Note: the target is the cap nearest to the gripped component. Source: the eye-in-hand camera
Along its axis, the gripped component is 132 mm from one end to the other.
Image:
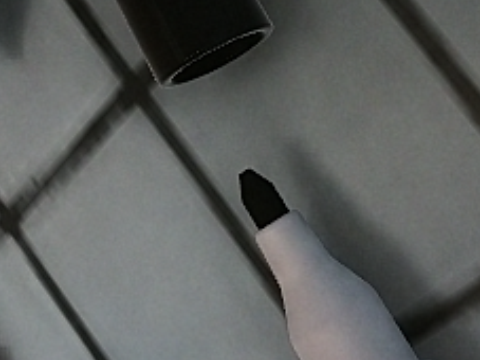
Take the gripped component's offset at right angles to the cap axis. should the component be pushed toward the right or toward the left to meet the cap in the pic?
toward the right
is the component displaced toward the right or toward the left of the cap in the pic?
toward the left
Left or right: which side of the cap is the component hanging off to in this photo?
left
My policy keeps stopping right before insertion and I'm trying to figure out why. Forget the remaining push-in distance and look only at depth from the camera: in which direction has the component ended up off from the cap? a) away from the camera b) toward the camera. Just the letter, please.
a
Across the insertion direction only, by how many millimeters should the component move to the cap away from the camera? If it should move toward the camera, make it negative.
-2.6 mm
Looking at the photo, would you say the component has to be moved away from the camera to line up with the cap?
No
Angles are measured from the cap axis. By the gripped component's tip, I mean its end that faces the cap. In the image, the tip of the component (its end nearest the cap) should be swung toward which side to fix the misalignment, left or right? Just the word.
right
